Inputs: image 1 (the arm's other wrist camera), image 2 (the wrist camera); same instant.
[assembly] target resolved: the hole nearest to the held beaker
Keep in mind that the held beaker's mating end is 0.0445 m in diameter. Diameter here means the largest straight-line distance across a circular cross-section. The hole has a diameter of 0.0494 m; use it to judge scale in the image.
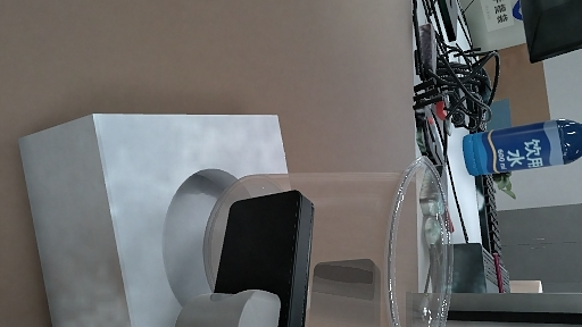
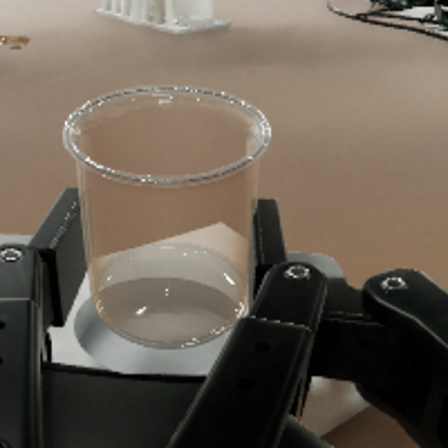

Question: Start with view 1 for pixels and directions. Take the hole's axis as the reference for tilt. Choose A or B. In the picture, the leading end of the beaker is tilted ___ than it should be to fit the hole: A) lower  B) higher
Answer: B
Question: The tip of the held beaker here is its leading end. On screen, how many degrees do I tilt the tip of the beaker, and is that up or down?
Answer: 7°, down
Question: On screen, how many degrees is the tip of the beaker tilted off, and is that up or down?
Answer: 7°, up
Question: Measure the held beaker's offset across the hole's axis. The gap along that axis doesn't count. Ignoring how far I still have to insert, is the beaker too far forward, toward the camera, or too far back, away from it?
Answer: It's too far back.
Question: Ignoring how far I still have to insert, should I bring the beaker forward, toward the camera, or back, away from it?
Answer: I should bring it forward.
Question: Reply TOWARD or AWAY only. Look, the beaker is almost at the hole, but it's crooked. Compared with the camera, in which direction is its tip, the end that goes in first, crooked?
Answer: AWAY
